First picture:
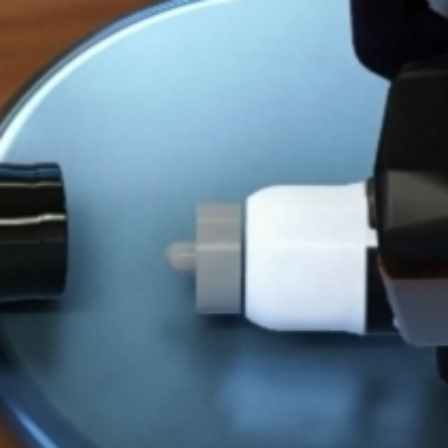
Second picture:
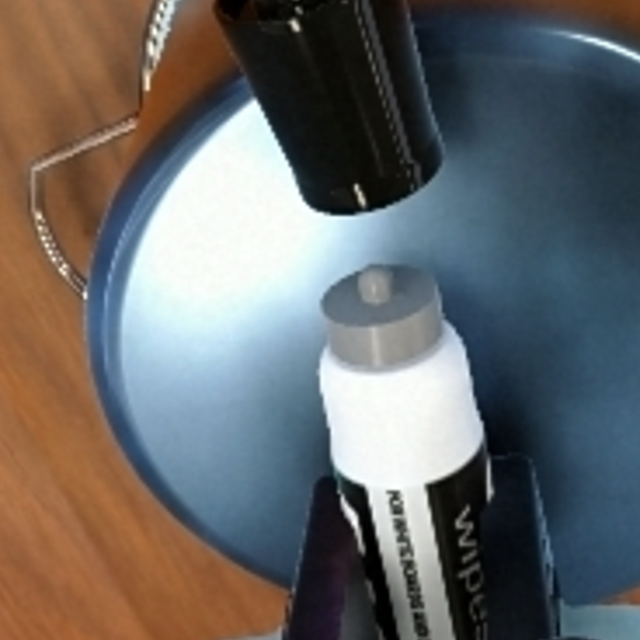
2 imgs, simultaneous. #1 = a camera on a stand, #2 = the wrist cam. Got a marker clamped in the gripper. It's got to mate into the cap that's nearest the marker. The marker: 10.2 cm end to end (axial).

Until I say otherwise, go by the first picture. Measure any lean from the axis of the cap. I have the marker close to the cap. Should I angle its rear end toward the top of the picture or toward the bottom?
Top
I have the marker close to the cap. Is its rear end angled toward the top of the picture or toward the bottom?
Bottom
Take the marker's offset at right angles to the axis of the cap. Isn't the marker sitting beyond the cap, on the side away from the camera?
No
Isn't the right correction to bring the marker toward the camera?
No
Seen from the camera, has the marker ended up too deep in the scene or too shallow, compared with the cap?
Too shallow
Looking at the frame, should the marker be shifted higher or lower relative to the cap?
Higher
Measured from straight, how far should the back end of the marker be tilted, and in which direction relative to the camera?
9°, away from the camera
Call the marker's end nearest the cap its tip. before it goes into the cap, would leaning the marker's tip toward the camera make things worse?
no
